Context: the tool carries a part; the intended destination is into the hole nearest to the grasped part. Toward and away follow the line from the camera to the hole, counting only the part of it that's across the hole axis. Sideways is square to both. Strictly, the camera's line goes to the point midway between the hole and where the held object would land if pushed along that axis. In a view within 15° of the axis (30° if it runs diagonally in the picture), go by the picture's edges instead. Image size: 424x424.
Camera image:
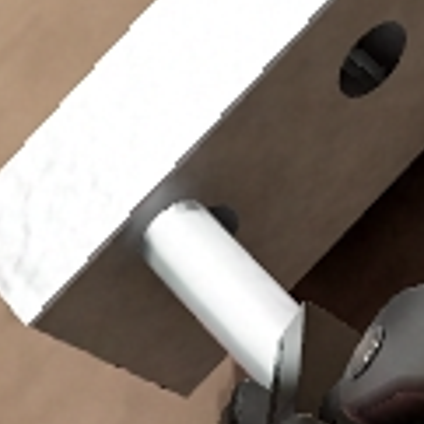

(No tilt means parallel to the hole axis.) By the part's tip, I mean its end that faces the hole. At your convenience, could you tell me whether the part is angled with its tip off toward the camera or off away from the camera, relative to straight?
Toward
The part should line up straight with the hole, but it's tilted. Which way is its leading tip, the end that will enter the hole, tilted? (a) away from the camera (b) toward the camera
b
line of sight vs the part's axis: 62°
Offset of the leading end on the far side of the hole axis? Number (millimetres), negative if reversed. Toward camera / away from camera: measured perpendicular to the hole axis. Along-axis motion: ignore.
-10
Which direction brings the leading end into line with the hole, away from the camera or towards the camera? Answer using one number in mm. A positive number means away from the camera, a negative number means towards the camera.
10
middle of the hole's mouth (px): (204,239)
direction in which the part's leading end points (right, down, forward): [-0.64, -0.67, 0.38]
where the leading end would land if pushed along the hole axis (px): (167,227)
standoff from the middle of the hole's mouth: 1 mm
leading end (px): (170,229)
